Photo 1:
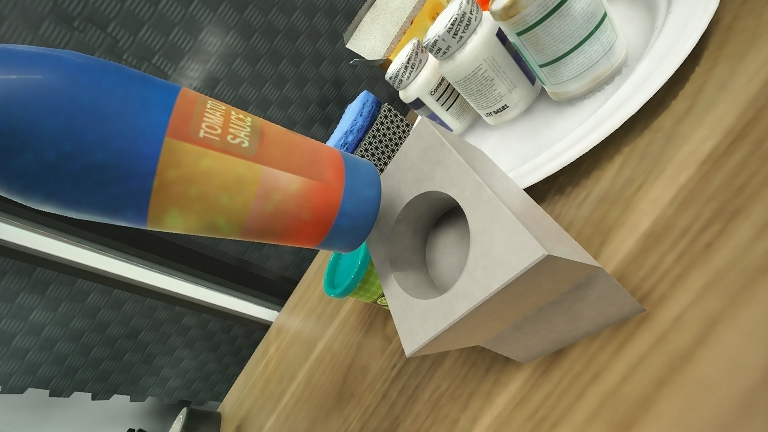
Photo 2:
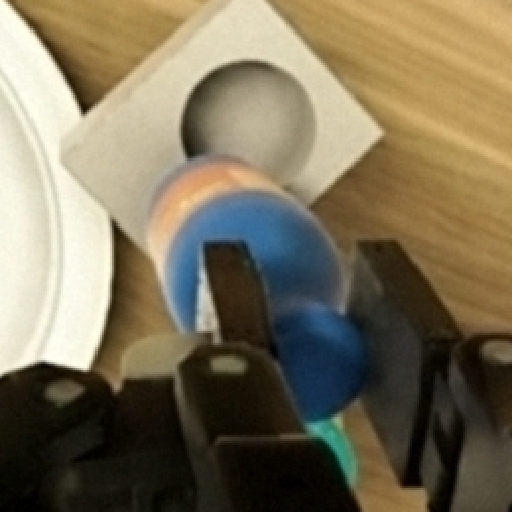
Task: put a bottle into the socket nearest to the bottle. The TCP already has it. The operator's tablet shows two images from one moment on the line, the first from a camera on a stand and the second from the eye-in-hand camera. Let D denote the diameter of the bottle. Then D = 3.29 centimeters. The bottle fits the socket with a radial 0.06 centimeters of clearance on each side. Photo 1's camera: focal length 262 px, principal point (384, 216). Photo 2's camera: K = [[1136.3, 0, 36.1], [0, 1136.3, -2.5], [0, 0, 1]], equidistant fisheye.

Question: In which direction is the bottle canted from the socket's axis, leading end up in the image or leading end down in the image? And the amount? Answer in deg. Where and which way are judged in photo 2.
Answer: 1° down
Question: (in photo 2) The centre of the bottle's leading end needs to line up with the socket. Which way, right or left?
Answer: Right
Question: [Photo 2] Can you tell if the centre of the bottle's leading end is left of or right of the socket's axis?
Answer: Left
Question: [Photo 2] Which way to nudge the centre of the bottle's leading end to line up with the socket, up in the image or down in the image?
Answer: Up
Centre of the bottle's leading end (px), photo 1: (354, 206)
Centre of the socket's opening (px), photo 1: (423, 243)
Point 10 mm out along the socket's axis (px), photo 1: (399, 238)
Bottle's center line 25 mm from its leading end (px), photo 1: (281, 188)
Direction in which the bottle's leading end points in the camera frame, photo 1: [0.77, 0.19, 0.60]
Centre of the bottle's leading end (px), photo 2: (215, 223)
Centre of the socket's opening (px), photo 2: (248, 128)
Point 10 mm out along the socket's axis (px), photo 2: (255, 134)
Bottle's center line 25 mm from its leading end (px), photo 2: (230, 245)
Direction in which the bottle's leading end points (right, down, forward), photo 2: [0.03, 0.00, 1.00]
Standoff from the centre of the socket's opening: 15 mm
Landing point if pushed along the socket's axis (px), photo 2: (207, 210)
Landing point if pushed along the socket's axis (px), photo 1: (387, 214)
